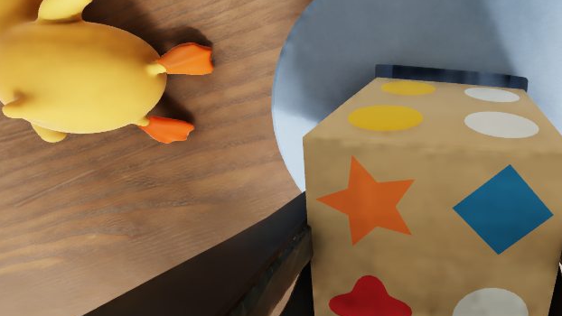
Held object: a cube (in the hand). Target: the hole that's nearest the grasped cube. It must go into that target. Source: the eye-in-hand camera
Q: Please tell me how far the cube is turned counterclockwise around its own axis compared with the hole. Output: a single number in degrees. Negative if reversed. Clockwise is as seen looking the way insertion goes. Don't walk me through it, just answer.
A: 1
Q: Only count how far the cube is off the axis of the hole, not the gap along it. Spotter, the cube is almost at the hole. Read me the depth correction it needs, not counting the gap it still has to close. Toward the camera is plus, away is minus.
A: +3 mm
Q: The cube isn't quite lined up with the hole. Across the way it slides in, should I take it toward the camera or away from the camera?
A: toward
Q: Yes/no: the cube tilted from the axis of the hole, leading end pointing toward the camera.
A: No
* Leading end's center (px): (443, 150)
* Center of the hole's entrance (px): (445, 138)
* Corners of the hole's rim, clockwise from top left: (374, 61), (530, 76), (504, 203), (373, 190)
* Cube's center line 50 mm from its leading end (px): (434, 262)
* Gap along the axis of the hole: 2 mm
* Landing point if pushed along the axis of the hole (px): (443, 146)
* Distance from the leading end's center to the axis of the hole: 3 mm
